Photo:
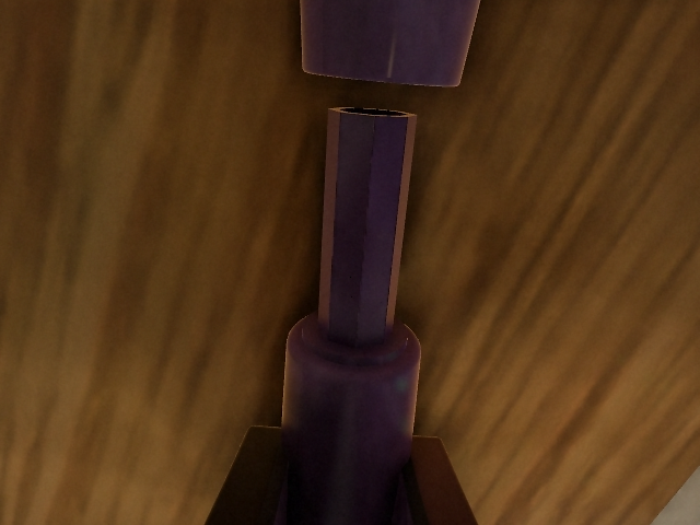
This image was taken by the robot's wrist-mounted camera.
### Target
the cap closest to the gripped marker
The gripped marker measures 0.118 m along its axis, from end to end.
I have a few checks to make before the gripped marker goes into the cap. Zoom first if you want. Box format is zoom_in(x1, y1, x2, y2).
zoom_in(170, 0, 600, 430)
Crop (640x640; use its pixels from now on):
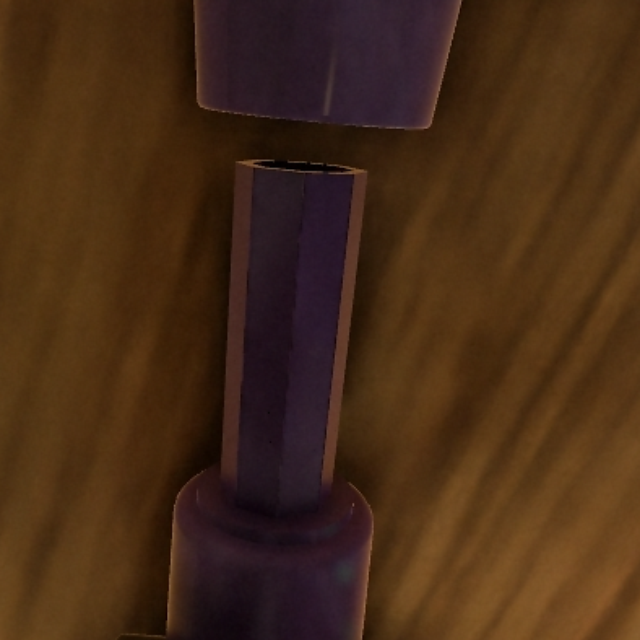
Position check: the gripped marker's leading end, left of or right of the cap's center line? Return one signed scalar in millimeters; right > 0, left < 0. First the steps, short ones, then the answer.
Leading end at (301, 166), cap at (313, 117)
Gap along the axis ≈ 3.2 mm
Pushed straight in, it lands at (307, 115)
Its miss has a component of 6.6 px left
Scale that way ≈ 15.32 px/mm
Offset = 6.6 / 15.32 = 0.4 mm
Answer: -0.4
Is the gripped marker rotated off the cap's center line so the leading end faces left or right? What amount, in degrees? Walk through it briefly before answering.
Leading end at (301, 166)
30 mm back along its center line: (271, 539)
If it were straight, that would be at (264, 535)
The difference has a component of 7.0 px right
At about 11.84 px/mm, that's 7.0 / 11.84 = 0.6 mm
Its rear end leans asin(0.6 / 30) = 1° that way, so its leading end points left
Answer: left, 1°
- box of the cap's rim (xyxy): [209, 107, 418, 128]
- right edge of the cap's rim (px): (418, 127)
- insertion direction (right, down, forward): [0.09, -0.92, -0.39]
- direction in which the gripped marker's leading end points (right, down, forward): [0.07, -0.93, -0.37]
